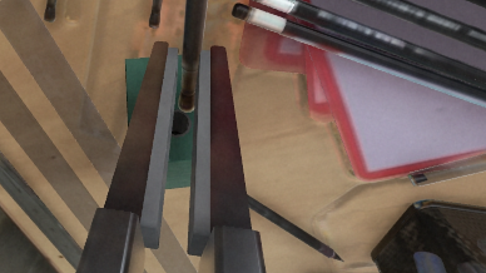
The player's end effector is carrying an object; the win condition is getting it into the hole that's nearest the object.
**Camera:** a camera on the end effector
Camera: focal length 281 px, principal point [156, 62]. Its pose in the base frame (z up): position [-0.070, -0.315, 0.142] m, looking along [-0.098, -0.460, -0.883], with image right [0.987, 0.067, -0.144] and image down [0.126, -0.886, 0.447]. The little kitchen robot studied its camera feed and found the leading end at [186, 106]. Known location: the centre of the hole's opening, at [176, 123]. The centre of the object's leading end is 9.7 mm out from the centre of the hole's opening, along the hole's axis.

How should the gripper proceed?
Tilt the object's rear end 2° right and 11° towards the camera, pivoting on its leading end. Move the object 2.7 mm left and 2.3 mm towards the camera. Then push it straight in.
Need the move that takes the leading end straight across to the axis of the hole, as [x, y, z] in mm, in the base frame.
[-2.8, -0.9, 2.0]
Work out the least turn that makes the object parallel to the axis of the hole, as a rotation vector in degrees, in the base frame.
[11, 1, -2]
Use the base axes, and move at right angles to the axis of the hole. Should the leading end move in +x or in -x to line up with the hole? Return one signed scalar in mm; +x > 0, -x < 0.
-2.8
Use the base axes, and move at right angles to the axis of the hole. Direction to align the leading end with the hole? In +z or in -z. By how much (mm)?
+z, 2.0 mm
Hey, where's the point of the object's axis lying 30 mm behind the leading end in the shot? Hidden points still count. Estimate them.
[193, 36]
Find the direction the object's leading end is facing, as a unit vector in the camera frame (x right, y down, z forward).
[0.01, 0.76, 0.65]
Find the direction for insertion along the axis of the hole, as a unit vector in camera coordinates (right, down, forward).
[0.00, 0.61, 0.79]
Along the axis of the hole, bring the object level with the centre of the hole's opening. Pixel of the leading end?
[184, 118]
